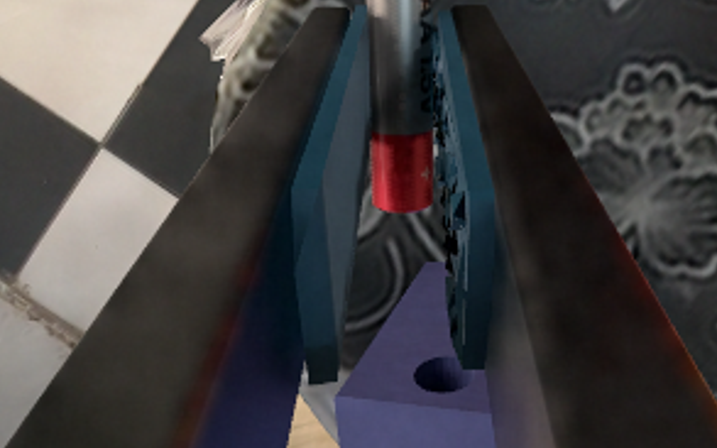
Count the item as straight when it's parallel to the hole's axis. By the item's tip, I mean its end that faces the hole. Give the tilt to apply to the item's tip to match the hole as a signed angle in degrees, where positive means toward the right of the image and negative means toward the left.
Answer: +5°

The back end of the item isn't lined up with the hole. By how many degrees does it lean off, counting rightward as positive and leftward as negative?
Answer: +5°

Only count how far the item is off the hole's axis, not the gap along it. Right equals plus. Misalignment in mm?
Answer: -4.4 mm

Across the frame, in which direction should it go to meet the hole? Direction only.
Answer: right

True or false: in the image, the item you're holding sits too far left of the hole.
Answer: True

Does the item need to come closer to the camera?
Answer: No.

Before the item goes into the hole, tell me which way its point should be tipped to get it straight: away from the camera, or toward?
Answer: Toward

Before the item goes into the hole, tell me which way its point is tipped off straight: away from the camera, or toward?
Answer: Away

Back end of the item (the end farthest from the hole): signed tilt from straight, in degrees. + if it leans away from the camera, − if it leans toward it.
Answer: -4°
